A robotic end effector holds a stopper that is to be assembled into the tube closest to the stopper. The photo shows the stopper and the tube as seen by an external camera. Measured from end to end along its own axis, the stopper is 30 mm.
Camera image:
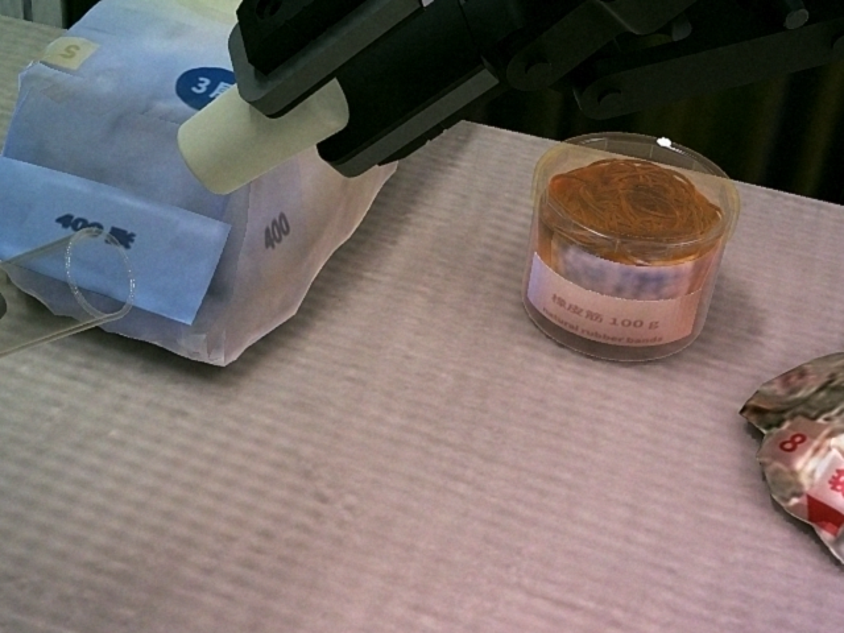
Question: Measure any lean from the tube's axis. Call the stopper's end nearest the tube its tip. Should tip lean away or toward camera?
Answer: away
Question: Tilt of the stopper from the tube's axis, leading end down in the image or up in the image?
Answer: Down
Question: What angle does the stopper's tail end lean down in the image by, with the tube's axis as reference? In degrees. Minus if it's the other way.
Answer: -11
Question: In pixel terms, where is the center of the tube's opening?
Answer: (103, 273)
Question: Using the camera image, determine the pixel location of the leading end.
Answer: (202, 161)
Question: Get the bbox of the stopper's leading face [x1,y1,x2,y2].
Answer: [174, 125, 230, 197]
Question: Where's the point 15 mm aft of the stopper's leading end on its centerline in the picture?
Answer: (260, 122)
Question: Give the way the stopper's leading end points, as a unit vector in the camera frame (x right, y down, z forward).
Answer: [-0.81, 0.46, 0.37]
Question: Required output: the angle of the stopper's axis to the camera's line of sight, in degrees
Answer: 64°
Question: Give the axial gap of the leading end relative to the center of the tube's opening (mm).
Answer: 34.4 mm
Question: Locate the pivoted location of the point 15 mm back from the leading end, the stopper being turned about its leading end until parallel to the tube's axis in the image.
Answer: (261, 137)
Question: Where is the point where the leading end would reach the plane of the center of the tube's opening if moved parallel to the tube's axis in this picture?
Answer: (78, 211)
